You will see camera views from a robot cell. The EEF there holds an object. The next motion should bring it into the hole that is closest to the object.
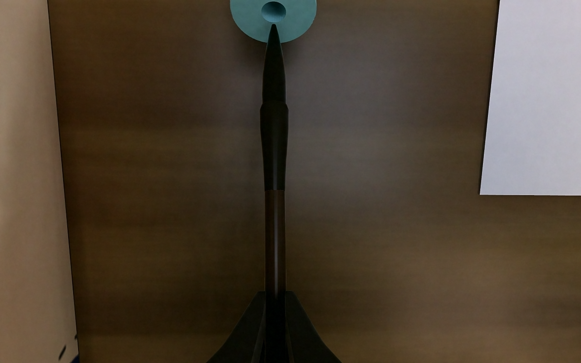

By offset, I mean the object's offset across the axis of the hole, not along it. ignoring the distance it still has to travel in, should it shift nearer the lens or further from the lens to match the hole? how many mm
nearer the lens, 4 mm
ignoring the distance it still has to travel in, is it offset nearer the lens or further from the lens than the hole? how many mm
further from the lens, 4 mm
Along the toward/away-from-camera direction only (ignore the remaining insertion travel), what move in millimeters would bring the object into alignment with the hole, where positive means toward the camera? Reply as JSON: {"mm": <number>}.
{"mm": 4}
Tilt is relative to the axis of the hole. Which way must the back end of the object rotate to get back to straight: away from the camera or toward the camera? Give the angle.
Toward the camera, 5°
